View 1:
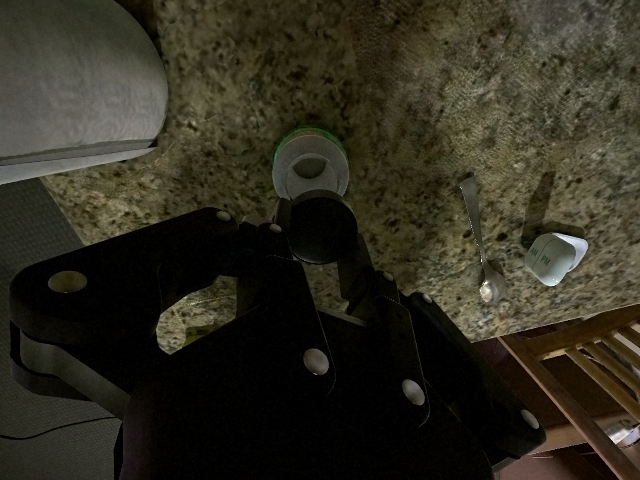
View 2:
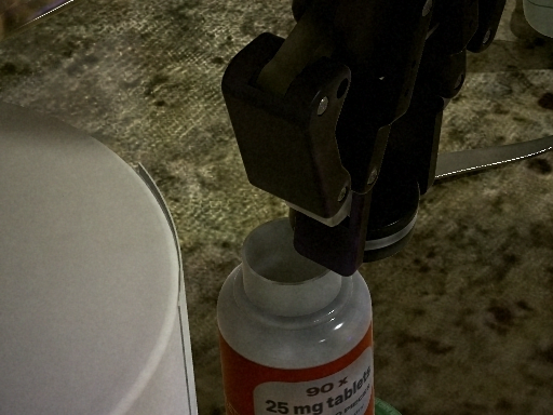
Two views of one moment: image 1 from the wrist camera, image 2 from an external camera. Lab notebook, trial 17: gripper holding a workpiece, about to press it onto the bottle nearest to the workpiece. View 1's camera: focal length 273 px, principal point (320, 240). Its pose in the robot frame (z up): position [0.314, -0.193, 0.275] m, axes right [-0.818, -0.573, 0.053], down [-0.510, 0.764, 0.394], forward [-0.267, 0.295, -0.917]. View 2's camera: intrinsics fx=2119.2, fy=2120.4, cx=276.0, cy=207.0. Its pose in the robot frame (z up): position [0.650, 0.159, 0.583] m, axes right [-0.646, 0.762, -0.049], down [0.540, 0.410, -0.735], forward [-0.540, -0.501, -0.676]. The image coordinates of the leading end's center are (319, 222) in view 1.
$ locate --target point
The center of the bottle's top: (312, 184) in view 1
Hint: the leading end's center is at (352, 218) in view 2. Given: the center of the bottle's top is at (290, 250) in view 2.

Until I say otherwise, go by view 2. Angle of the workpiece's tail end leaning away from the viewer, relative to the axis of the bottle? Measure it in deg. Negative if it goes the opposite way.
-1.3
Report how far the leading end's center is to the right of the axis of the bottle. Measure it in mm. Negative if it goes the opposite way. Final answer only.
20
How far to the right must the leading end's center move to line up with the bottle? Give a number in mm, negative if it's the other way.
-20
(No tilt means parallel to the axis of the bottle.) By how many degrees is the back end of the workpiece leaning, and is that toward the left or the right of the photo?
6.4°, toward the right.
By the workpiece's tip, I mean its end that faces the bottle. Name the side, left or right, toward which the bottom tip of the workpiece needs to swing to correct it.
right
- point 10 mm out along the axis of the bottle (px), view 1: (312, 187)
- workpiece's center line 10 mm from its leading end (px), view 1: (319, 230)
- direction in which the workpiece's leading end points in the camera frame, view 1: [-0.04, -0.50, 0.87]
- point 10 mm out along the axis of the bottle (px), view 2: (289, 227)
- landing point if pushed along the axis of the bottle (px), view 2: (352, 244)
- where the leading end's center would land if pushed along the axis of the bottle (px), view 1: (318, 216)
